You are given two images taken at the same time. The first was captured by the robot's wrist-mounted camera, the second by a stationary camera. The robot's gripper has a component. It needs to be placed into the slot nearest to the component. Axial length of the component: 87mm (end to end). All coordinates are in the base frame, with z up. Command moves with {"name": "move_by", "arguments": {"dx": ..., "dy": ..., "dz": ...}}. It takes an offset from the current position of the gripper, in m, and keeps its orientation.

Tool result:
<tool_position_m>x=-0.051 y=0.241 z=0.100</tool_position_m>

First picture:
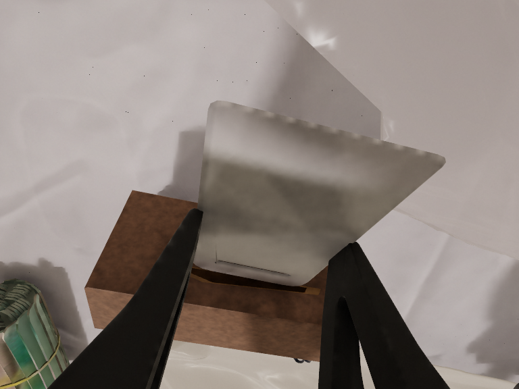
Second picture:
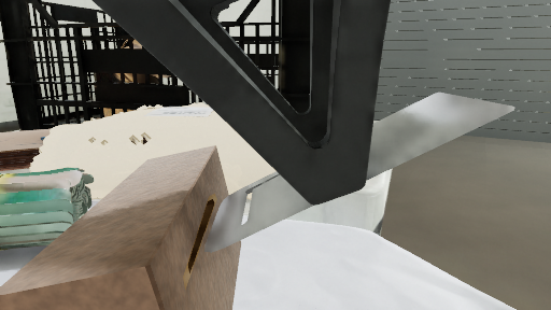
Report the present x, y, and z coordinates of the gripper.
x=-0.051 y=0.241 z=0.100
